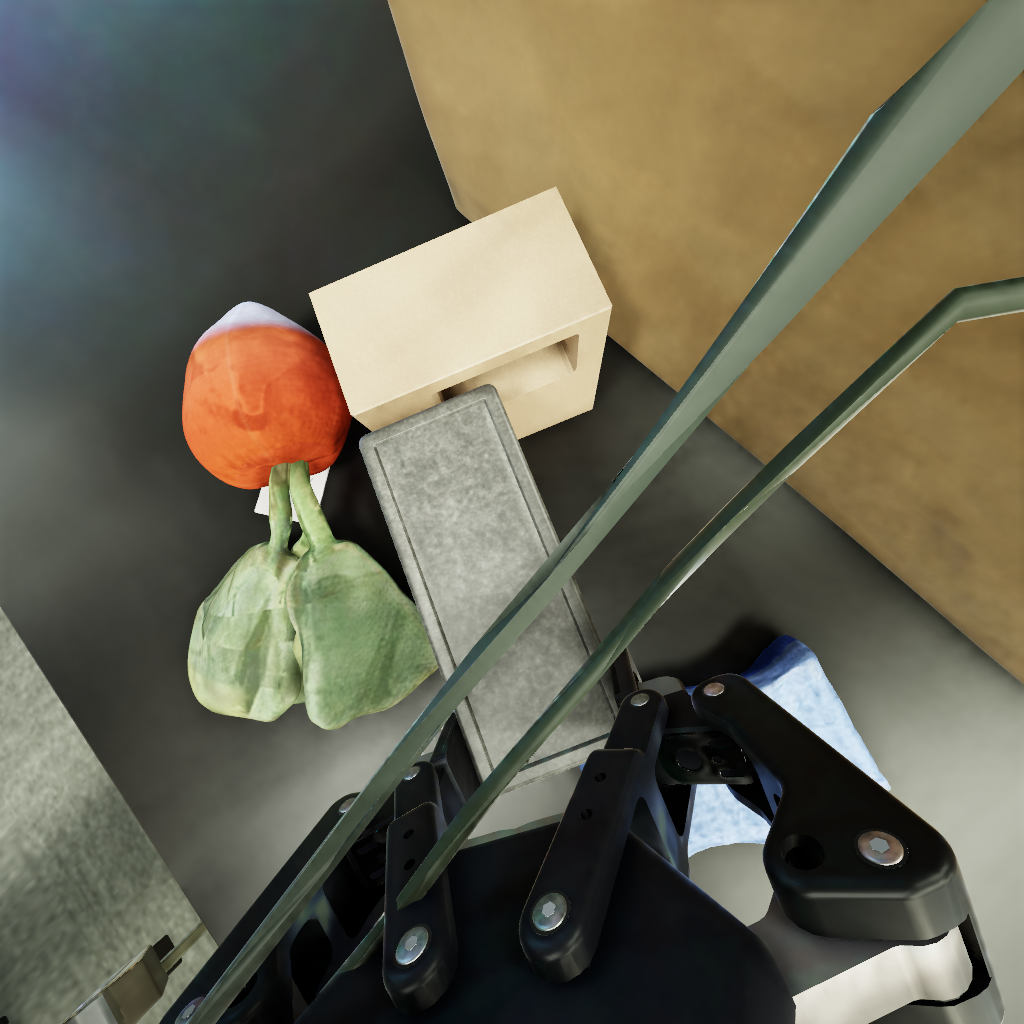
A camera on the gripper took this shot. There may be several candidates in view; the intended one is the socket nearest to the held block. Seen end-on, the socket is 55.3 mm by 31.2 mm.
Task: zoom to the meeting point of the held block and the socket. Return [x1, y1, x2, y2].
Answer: [120, 280, 730, 890]
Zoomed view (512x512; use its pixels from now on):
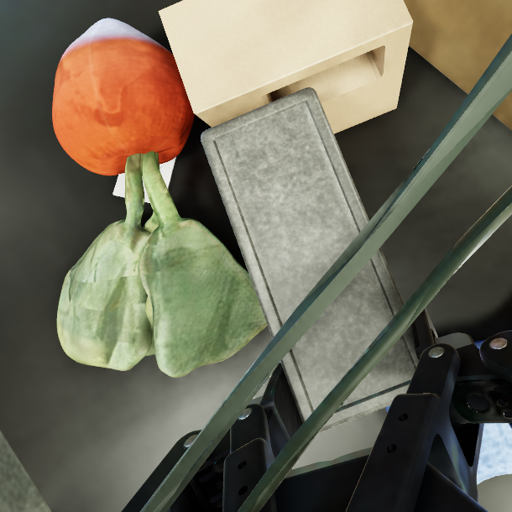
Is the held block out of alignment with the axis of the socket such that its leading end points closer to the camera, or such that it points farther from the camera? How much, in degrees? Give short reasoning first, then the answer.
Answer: If it were straight, the held block would be seen about 67° from end-on
It's seen about 68° from end-on
Its tail end leans 68 - 67 = 1° farther from the camera, so its leading end points closer to the camera
Answer: Closer, 1 deg
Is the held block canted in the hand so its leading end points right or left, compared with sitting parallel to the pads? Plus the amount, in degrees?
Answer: Left, 1 deg
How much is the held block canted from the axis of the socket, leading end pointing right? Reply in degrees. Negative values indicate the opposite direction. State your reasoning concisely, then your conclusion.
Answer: Leading end at (263, 118)
50 mm back along its center line: (302, 219)
If it were straight, that would be at (301, 220)
The difference has a component of 0.9 px right
At about 2.29 px/mm, that's 0.9 / 2.29 = 0.4 mm
Its tail end leans asin(0.4 / 50) = 0° that way
Answer: 0
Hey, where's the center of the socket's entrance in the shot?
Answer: (326, 86)
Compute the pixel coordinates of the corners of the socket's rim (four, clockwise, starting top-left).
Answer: (260, 96), (385, 44), (383, 77), (277, 121)
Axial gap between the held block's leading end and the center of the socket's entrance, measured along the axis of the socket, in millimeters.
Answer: 1.6 mm
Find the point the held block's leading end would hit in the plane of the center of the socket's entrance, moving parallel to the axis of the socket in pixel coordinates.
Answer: (262, 115)
